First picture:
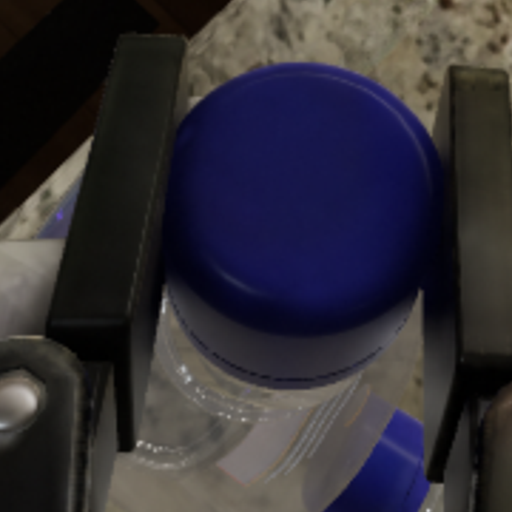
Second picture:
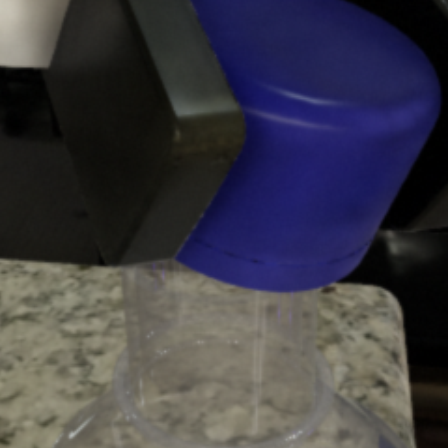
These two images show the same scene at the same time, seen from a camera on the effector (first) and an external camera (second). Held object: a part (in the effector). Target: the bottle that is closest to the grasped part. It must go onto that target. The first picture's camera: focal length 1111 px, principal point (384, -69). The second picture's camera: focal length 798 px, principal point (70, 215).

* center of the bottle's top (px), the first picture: (288, 299)
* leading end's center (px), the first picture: (293, 258)
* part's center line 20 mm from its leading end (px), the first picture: (304, 185)
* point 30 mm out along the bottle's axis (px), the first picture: (343, 288)
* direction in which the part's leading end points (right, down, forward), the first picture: [-0.12, 0.61, 0.78]
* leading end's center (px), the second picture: (242, 202)
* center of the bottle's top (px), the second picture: (216, 248)
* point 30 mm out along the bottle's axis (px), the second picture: (212, 14)
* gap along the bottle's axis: 8 mm
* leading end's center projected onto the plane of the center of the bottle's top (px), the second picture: (242, 260)
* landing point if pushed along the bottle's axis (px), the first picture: (281, 263)
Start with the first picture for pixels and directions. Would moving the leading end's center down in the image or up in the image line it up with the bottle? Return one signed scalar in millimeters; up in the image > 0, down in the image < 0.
-4
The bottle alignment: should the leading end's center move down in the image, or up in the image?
down
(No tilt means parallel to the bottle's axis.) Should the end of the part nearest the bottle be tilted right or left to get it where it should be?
left
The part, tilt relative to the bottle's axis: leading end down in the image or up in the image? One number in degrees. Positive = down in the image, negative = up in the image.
17.5
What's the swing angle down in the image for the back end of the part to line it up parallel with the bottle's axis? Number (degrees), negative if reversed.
17.5
